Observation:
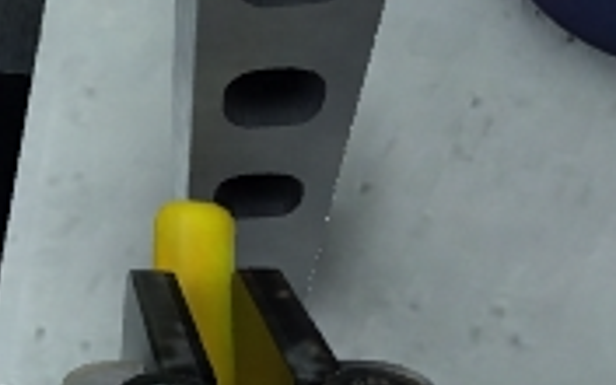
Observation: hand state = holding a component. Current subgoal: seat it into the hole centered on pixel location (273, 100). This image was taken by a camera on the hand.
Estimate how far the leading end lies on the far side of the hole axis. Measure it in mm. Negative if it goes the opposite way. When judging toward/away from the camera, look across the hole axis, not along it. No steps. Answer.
17

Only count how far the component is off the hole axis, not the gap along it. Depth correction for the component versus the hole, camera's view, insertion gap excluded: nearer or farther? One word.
nearer

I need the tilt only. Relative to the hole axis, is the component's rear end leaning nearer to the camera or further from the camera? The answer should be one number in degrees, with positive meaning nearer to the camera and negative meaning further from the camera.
-12

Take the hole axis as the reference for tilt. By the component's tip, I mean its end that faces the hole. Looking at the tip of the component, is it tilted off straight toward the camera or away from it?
Toward

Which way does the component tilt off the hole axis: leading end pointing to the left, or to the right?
right

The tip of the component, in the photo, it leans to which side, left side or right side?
right
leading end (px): x=194, y=207
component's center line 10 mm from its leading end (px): x=194, y=268
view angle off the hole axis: 55°
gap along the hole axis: 6 mm
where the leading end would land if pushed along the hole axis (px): x=191, y=175
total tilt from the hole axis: 13°
